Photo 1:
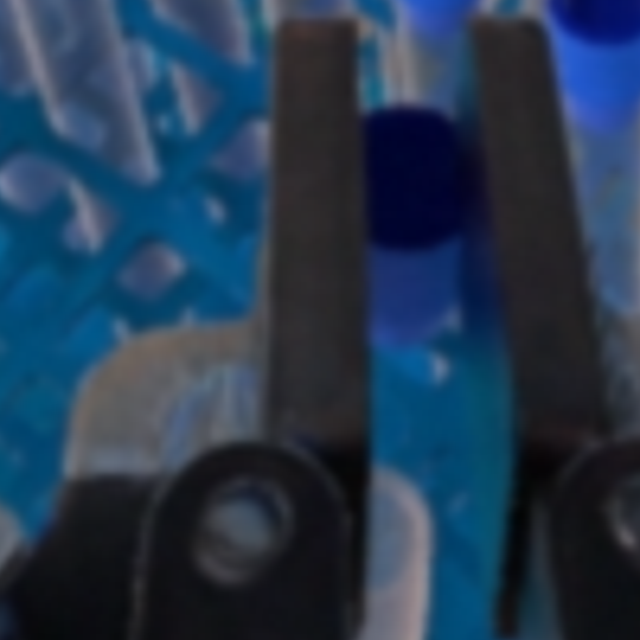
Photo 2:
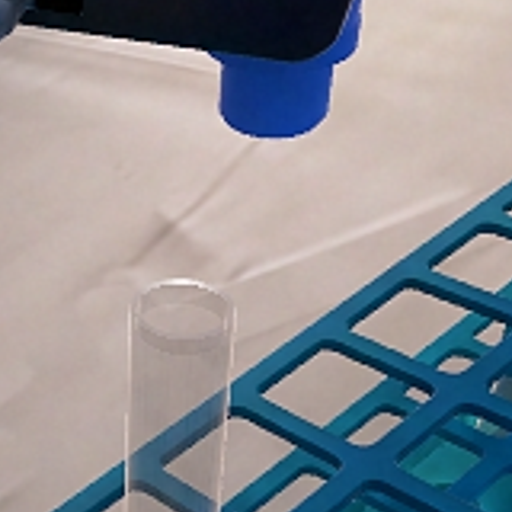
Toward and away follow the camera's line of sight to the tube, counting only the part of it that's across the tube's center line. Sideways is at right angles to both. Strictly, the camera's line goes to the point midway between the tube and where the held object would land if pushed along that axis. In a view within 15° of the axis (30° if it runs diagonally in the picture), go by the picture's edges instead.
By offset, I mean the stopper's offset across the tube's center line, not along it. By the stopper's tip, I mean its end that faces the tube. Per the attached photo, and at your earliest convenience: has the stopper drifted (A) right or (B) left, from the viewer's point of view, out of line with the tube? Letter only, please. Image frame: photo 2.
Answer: A
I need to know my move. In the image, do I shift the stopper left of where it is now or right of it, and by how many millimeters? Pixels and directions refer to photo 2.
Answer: Left of it, 8 mm
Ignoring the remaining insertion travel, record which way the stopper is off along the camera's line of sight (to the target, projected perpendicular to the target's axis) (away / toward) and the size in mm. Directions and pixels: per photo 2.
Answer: Toward, 2 mm
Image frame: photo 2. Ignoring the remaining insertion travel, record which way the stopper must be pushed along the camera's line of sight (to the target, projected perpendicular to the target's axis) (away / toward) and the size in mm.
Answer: Away, 2 mm
